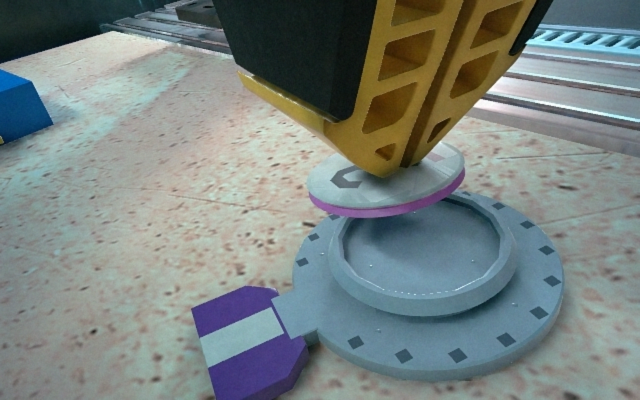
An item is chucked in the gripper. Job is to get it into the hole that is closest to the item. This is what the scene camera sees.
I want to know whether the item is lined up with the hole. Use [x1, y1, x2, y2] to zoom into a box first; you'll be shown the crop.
[270, 50, 610, 390]
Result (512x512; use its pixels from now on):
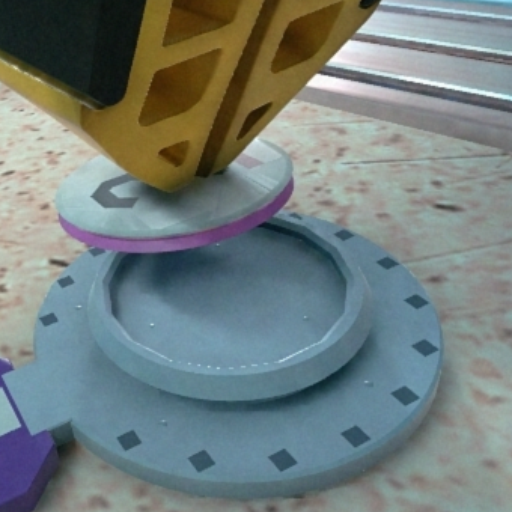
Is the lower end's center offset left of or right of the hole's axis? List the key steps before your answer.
Lower end at (172, 194), hole at (223, 279)
Gap along the axis ≈ 16.3 mm
Pushed straight in, it lands at (179, 268)
Its miss has a component of 43.4 px left
Scale that way ≈ 5.6 px/mm
Offset = 43.4 / 5.6 = 7.8 mm
So: left
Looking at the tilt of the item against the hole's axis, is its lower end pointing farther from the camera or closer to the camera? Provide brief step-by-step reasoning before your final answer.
Lower end at (172, 194)
10 mm back along its center line: (163, 140)
If it were straight, that would be at (167, 142)
The difference has a component of 3.0 px farther from the camera
At about 2.82 px/mm, that's 3.0 / 2.82 = 1.1 mm
Its top leans asin(1.1 / 10) = 6° that way, so its lower end points closer to the camera
So: closer
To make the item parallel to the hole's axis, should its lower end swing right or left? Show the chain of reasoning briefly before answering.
Lower end at (172, 194)
10 mm back along its center line: (163, 140)
If it were straight, that would be at (167, 142)
The difference has a component of 3.8 px left
At about 6.13 px/mm, that's 3.8 / 6.13 = 0.6 mm
Its top leans asin(0.6 / 10) = 3° that way, so its lower end points right
So: left
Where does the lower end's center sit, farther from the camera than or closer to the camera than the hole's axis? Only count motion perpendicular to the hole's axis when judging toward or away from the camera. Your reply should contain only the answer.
farther
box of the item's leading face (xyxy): [59, 147, 293, 254]
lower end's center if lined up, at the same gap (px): (219, 202)
